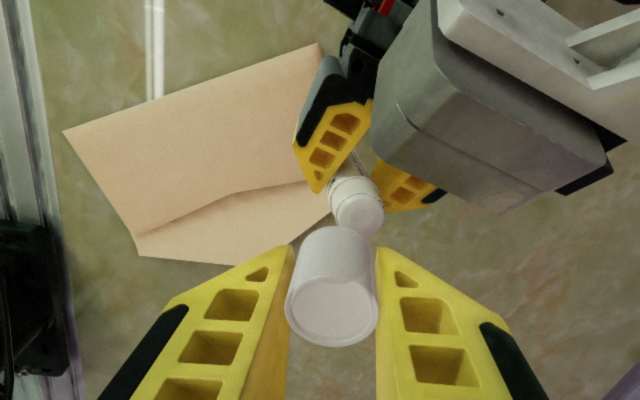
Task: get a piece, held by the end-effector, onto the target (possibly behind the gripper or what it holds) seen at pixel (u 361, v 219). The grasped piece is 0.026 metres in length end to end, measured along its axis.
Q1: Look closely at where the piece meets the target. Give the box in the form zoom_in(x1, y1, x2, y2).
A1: zoom_in(250, 140, 440, 330)
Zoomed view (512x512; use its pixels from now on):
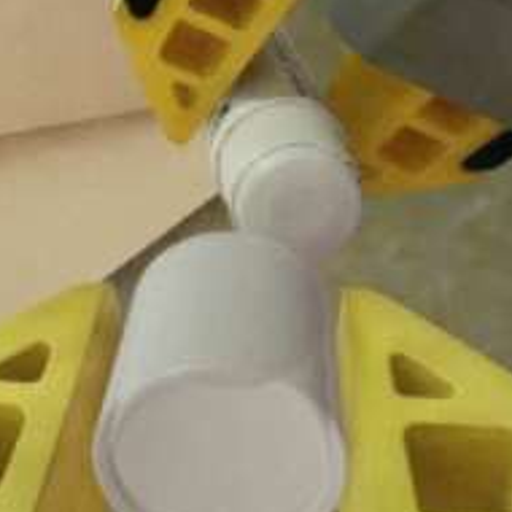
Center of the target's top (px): x=300, y=213
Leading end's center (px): x=230, y=315
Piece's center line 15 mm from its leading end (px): x=224, y=394
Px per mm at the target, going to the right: 6.3
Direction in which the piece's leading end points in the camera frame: [0.09, -0.42, 0.90]
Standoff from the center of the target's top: 27.9 mm
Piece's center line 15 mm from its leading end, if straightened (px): x=242, y=394
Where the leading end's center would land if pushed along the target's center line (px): x=215, y=211
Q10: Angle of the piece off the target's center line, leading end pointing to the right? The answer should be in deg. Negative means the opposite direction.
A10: 7
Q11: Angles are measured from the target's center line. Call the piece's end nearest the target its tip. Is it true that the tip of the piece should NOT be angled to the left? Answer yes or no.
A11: no
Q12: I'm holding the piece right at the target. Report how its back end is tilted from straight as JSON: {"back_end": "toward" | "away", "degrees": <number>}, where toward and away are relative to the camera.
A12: {"back_end": "toward", "degrees": 2}
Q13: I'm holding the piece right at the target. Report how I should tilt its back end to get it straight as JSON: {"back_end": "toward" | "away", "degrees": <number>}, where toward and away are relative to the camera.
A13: {"back_end": "away", "degrees": 2}
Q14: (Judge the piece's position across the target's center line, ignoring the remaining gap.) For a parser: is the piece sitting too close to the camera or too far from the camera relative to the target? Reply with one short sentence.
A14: It is too close to the camera.
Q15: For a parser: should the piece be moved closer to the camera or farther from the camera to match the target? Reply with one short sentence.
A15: It should be moved farther from the camera.
